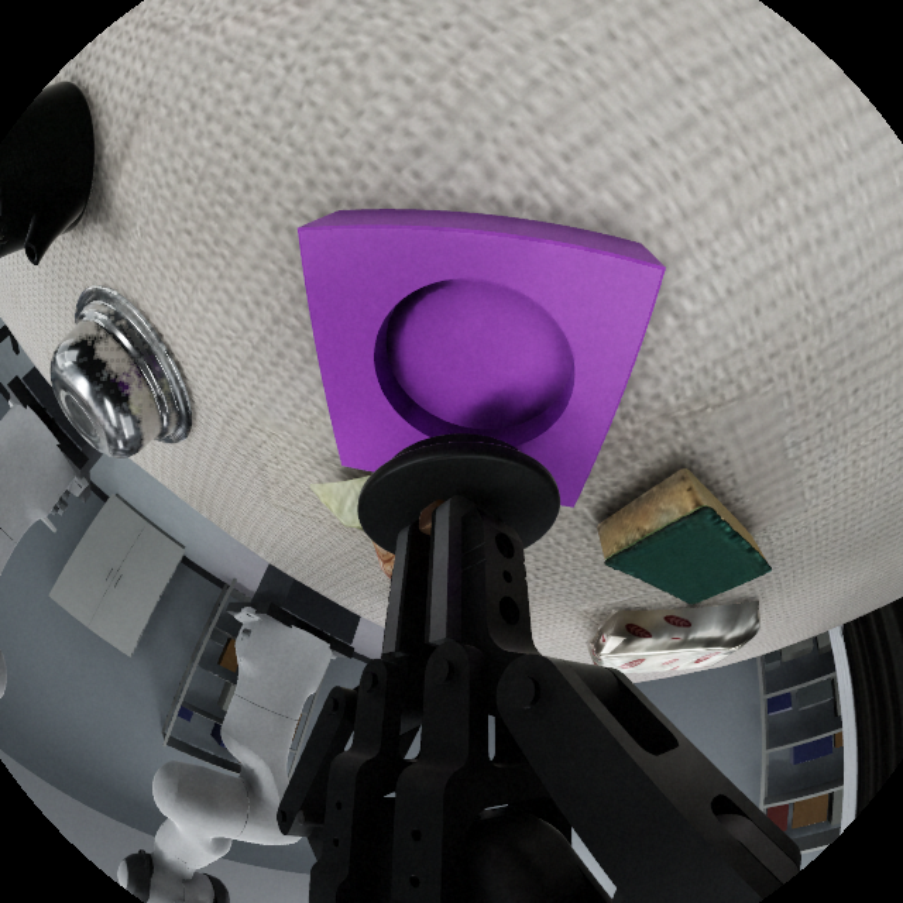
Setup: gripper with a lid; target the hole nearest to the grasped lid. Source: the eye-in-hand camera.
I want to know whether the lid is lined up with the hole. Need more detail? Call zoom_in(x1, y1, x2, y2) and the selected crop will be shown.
zoom_in(210, 190, 710, 690)
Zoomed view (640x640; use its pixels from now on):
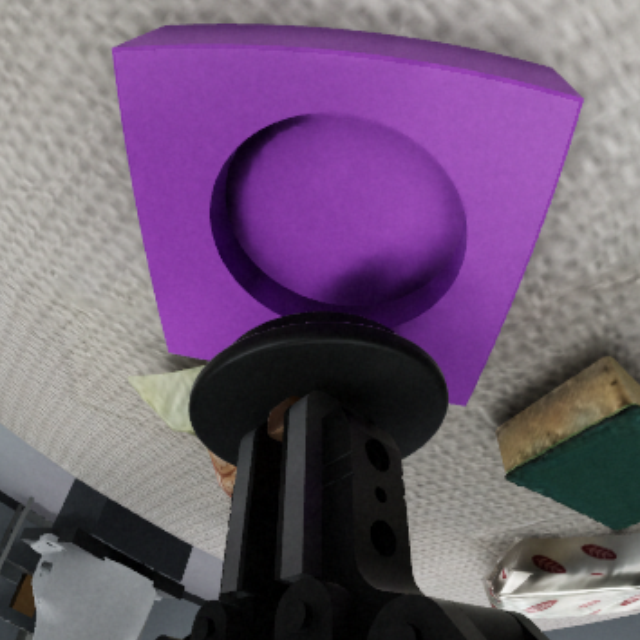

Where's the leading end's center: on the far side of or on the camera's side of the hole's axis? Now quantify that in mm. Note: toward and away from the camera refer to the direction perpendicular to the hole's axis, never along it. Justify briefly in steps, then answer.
Leading end at [317, 382], hole at [334, 238]
Gap along the axis ≈ 22.1 mm
Pushed straight in, it lands at [332, 320]
Its miss has a component of 79.5 px away from the camera
Scale that way ≈ 3.03 px/mm
Offset = 79.5 / 3.03 = 26.2 mm
So: far side, 26.2 mm

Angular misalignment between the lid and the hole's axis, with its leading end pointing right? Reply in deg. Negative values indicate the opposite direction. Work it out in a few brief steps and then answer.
Leading end at [317, 382]
10 mm back along its center line: [319, 416]
If it were straight, that would be at [309, 415]
The difference has a component of 10.3 px right
At about 4.37 px/mm, that's 10.3 / 4.37 = 2.4 mm
Its back end leans asin(2.4 / 10) = 14° that way, so its leading end points left
So: -14

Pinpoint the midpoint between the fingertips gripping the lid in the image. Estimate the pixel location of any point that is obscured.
[311, 457]

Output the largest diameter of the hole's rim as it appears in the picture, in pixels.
260 px

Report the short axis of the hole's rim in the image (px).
215 px

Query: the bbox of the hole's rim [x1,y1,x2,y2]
[210, 113, 467, 333]

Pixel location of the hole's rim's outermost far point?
[312, 328]

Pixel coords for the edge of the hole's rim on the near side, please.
[363, 117]

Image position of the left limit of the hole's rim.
[209, 208]

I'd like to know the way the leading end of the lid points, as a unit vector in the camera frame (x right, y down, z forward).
[-0.04, -0.73, 0.68]
